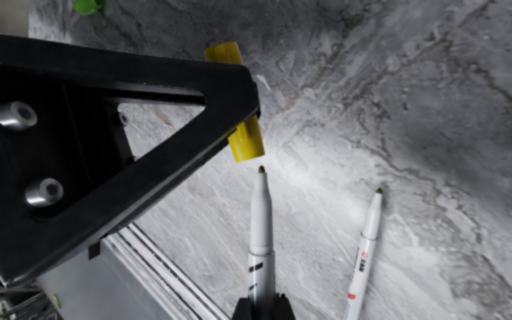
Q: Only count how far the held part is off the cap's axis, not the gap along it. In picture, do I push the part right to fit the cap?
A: No
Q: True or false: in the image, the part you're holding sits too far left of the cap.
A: False
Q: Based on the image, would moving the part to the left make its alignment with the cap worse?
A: No
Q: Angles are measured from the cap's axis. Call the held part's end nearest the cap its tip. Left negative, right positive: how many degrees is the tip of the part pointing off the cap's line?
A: 15°
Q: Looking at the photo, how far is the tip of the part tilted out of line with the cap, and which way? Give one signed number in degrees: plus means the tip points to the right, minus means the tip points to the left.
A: 15°
